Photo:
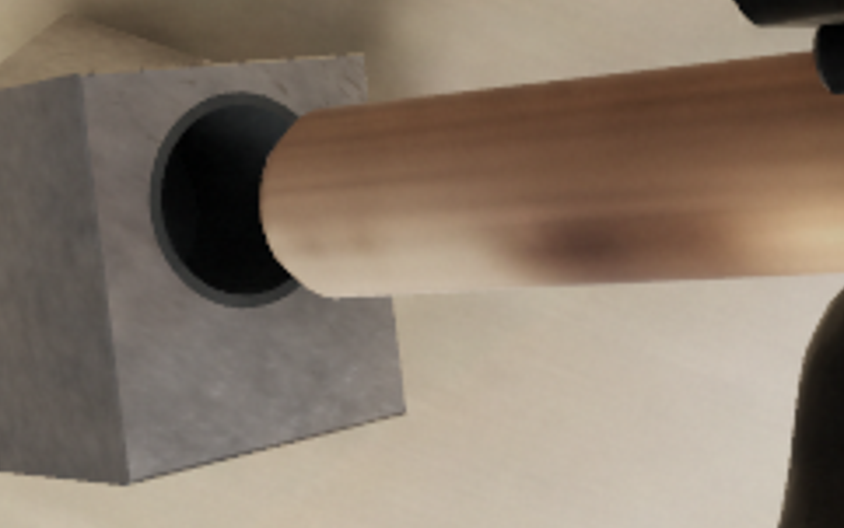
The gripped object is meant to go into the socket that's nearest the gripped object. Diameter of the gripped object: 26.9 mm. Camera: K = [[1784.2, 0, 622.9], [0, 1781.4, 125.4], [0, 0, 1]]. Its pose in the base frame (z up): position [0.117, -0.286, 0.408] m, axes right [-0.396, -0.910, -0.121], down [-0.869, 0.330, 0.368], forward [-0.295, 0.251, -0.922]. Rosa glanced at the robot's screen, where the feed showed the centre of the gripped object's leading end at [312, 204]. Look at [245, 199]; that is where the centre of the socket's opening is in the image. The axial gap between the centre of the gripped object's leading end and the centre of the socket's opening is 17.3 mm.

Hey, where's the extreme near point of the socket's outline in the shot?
[161, 207]
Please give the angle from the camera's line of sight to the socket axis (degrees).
33
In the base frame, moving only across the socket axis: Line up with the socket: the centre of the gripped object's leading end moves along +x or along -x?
+x
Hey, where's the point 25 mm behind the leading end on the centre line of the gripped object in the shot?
[454, 192]
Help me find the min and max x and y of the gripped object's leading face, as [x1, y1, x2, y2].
[255, 120, 365, 287]
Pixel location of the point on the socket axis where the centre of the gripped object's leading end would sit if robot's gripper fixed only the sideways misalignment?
[313, 192]
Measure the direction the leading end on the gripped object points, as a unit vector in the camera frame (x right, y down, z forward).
[-0.86, 0.09, 0.51]
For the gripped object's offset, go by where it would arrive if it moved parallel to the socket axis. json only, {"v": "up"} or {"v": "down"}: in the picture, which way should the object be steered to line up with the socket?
{"v": "up"}
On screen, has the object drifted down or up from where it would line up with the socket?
Down
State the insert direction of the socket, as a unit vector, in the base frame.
[0.00, 0.85, -0.53]
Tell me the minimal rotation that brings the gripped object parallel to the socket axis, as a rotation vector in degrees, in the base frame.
[-12, 4, 6]
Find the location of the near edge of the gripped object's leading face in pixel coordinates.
[255, 210]
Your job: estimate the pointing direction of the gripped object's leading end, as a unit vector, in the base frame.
[0.12, 0.94, -0.33]
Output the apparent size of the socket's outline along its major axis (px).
191
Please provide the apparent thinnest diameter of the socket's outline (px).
162
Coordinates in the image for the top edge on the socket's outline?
[237, 104]
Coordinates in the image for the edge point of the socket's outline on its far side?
[324, 192]
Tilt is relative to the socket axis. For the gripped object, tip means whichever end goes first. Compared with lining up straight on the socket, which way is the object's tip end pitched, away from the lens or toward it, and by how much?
Toward the lens, 14°
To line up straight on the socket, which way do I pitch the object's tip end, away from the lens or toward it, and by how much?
Away from the lens, 14°
